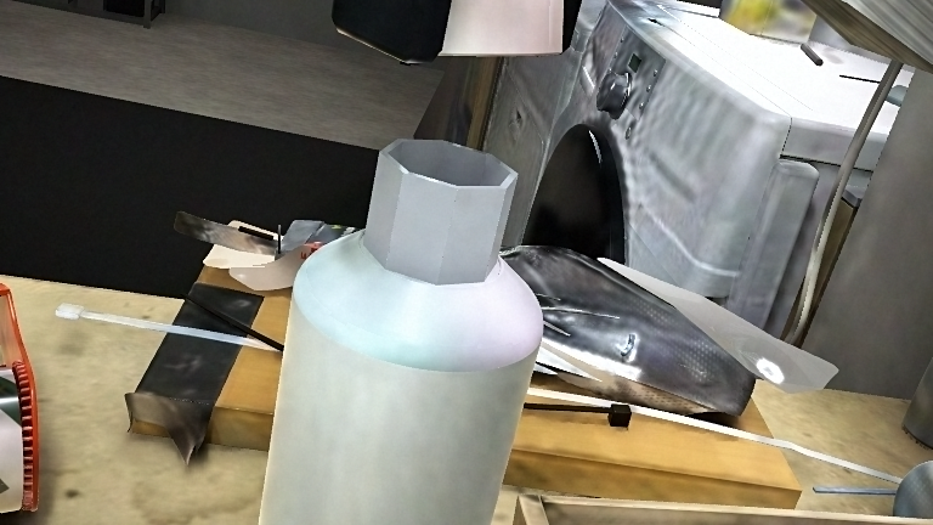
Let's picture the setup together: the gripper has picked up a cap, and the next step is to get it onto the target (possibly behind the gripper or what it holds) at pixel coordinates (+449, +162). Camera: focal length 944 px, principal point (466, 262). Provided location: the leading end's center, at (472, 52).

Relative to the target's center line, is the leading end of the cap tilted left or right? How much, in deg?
12° right

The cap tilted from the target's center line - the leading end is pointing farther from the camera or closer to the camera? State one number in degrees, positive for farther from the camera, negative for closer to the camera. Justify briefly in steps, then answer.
If it were straight, the cap would be seen about 78° from end-on
It's seen about 88° from end-on
Its top leans 88 - 78 = 10° farther from the camera, so its leading end points closer to the camera
=> -10

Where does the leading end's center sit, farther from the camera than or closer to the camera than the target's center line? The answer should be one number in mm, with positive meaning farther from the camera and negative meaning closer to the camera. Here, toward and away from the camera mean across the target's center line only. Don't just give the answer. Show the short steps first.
Leading end at (472, 52), target at (449, 162)
Gap along the axis ≈ 21.4 mm
Pushed straight on, it lands at (448, 163)
Its miss has a component of 0.9 px closer to the camera
Scale that way ≈ 1.68 px/mm
Offset = 0.9 / 1.68 = 0.5 mm
=> -0.5
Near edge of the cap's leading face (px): (468, 56)
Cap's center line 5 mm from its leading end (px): (472, 24)
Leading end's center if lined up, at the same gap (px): (472, 52)
